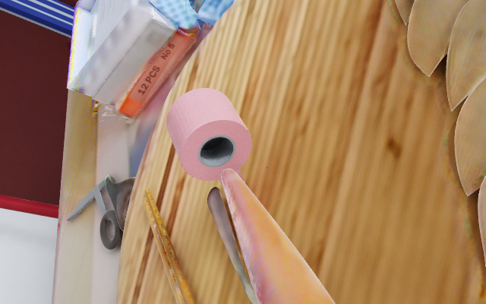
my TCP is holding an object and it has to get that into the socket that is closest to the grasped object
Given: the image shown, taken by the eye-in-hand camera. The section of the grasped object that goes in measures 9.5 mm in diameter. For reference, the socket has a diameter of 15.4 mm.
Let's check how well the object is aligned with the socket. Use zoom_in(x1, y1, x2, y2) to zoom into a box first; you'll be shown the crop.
zoom_in(160, 100, 300, 240)
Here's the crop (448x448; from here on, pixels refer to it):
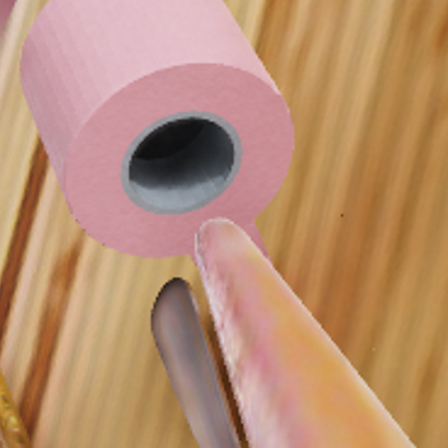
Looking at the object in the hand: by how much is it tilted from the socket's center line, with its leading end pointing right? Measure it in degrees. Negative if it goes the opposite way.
0
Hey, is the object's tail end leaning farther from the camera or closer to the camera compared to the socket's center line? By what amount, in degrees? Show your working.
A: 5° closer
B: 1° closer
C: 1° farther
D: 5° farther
If it were straight, the object would be seen about 42° from end-on
It's seen about 47° from end-on
Its tail end leans 47 - 42 = 5° farther from the camera, so its leading end points closer to the camera
Final answer: D
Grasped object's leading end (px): (211, 227)
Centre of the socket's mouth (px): (182, 164)
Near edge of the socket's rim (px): (162, 124)
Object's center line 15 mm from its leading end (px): (251, 305)
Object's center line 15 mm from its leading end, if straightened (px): (247, 299)
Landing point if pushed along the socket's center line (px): (178, 162)
